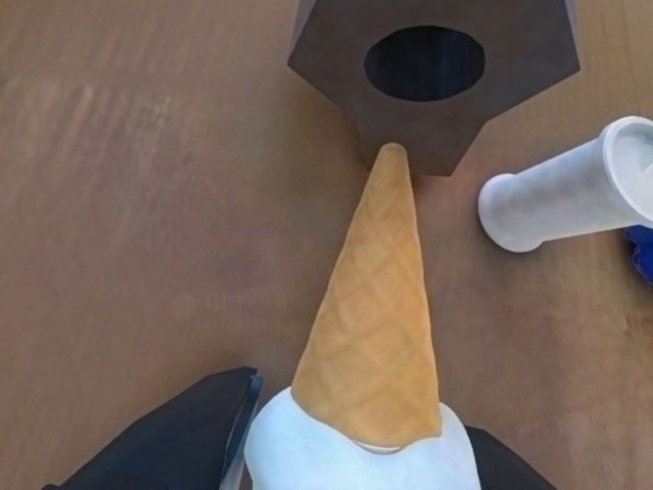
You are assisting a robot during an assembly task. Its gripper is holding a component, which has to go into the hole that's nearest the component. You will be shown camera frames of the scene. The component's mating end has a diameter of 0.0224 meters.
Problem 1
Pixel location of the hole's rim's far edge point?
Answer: [418, 101]

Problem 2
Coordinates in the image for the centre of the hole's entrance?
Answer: [422, 69]

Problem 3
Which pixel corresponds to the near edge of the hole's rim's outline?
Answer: [428, 25]

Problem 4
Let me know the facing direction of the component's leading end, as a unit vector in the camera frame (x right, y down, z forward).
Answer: [0.14, -0.98, 0.16]

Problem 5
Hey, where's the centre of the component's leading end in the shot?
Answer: [393, 143]

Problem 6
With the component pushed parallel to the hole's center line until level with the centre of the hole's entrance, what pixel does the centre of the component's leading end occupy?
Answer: [398, 98]

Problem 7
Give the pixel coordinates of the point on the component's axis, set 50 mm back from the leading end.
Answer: [365, 387]

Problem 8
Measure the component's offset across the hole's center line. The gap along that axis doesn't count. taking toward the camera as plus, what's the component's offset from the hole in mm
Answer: -10.5 mm

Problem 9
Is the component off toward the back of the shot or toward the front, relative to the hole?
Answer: Toward the back

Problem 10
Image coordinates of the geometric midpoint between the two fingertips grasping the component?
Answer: [344, 462]

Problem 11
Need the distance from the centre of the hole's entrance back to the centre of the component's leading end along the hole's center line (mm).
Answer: 11.5 mm

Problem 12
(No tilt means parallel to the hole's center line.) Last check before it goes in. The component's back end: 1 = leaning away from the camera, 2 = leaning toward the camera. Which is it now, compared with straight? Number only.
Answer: 1

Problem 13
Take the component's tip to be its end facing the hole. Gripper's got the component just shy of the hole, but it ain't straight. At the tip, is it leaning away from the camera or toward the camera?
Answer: Toward

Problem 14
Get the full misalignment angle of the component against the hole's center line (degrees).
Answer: 8.3 degrees
